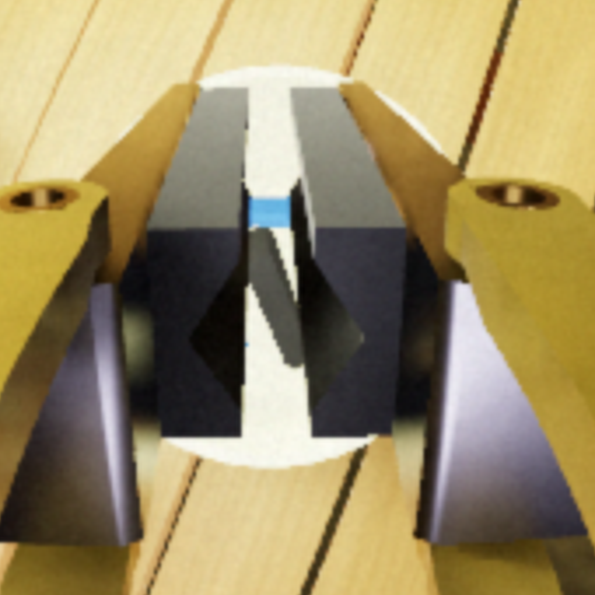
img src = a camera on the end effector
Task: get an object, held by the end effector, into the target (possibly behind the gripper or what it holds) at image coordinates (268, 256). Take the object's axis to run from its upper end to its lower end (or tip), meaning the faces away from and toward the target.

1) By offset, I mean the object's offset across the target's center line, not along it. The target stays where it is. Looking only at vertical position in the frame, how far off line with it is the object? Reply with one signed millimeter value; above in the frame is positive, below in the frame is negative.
-5 mm
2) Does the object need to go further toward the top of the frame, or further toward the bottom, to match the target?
Further toward the top
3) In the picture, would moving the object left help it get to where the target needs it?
Yes
